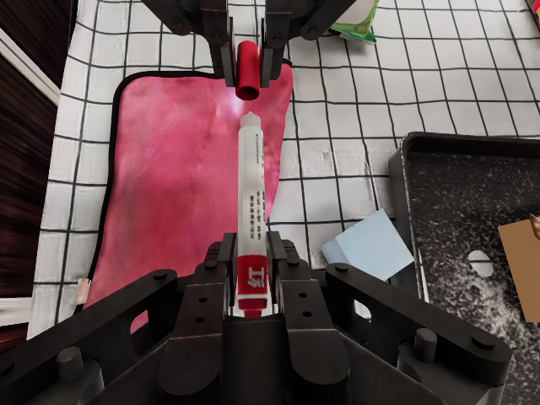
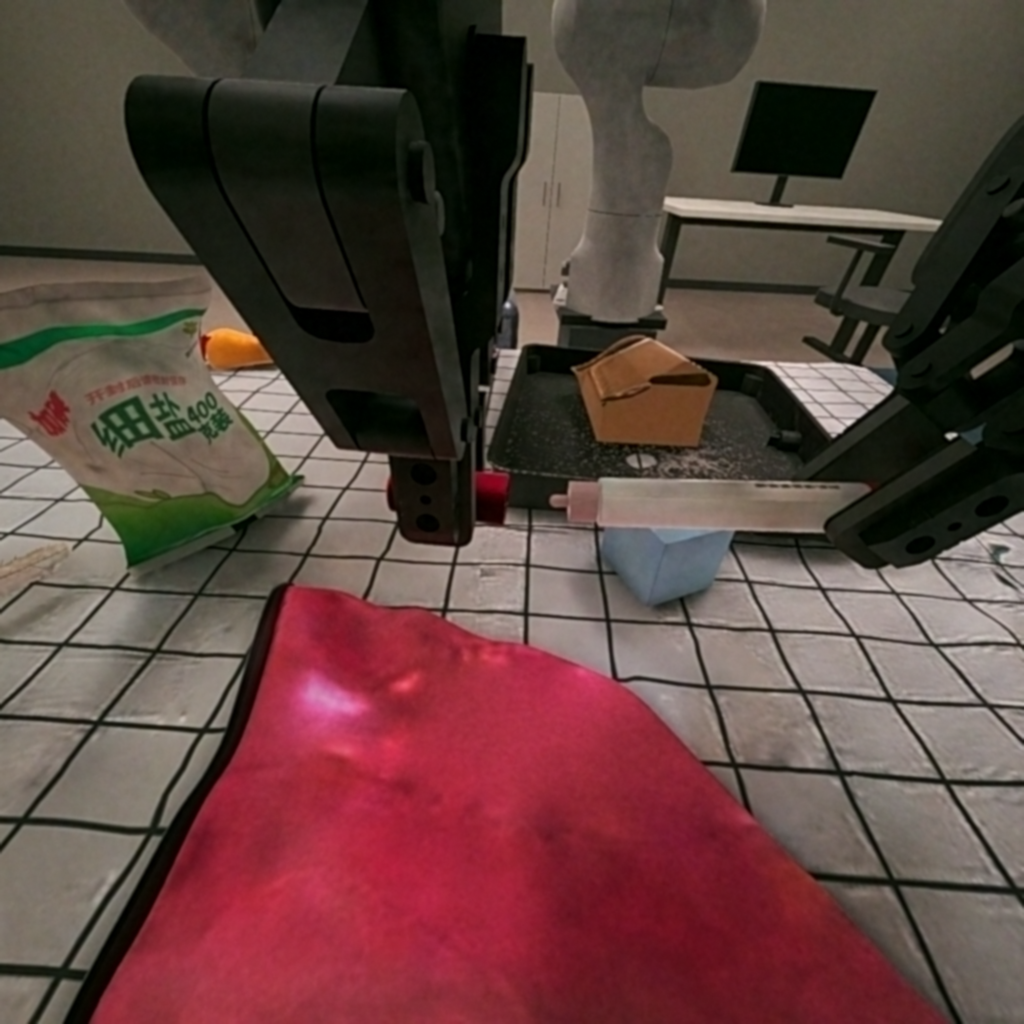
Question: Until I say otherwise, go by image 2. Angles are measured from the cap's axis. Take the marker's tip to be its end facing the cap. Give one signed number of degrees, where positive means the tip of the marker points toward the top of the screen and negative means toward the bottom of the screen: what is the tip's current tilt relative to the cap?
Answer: -4

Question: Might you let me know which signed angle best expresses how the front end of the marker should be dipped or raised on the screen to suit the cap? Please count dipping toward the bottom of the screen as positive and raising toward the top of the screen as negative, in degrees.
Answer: -4°

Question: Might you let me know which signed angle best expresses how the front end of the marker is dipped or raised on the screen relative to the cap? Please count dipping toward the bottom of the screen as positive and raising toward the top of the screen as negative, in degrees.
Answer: +4°

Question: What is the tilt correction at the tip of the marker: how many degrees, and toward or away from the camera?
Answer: 2° toward the camera

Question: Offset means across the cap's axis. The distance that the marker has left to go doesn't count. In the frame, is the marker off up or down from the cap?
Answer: up

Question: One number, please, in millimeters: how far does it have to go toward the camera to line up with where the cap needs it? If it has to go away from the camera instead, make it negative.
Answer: +1.5 mm
